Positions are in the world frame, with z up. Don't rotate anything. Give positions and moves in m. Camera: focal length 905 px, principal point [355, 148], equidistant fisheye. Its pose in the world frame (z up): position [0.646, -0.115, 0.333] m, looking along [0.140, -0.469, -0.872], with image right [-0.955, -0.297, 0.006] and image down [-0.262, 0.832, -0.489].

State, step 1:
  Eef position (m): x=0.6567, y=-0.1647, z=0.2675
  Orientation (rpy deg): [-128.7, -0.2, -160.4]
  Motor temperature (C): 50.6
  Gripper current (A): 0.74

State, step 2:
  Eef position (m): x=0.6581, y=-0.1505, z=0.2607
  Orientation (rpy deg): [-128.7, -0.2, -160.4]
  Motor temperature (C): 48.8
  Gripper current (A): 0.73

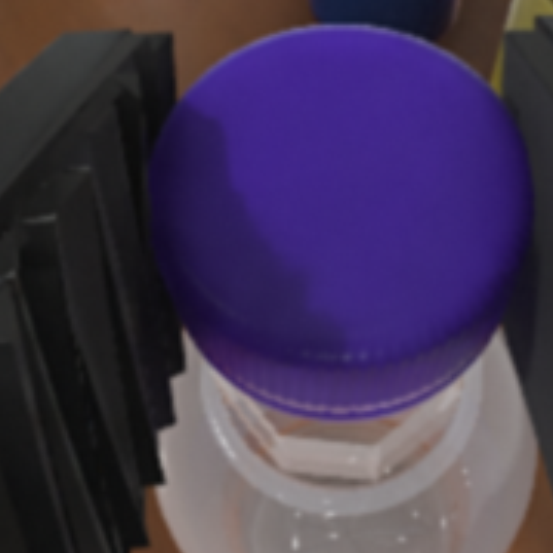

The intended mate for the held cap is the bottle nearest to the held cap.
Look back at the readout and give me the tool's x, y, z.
x=0.6581, y=-0.1505, z=0.2607
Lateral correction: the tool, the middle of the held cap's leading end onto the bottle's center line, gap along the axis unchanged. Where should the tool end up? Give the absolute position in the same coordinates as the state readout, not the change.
x=0.6569, y=-0.1456, z=0.2607
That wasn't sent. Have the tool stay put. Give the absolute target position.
x=0.6581, y=-0.1505, z=0.2607
